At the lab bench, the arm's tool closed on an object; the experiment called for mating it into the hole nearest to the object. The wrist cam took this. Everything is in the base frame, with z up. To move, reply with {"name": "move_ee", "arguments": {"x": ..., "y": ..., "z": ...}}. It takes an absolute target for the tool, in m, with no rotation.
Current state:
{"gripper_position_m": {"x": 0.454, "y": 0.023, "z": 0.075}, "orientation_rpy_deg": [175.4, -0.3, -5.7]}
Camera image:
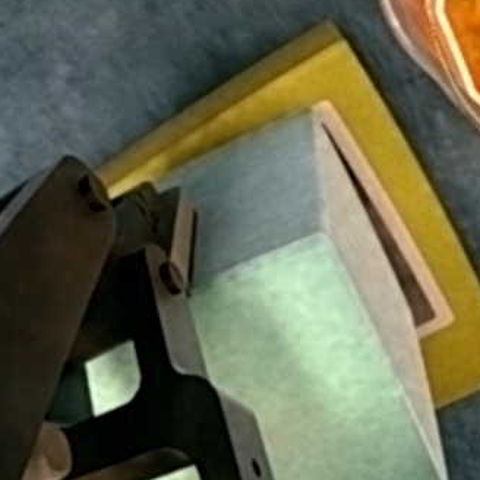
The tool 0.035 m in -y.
{"name": "move_ee", "arguments": {"x": 0.454, "y": -0.012, "z": 0.075}}
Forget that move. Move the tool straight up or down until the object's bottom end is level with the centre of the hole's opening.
{"name": "move_ee", "arguments": {"x": 0.454, "y": 0.023, "z": 0.073}}
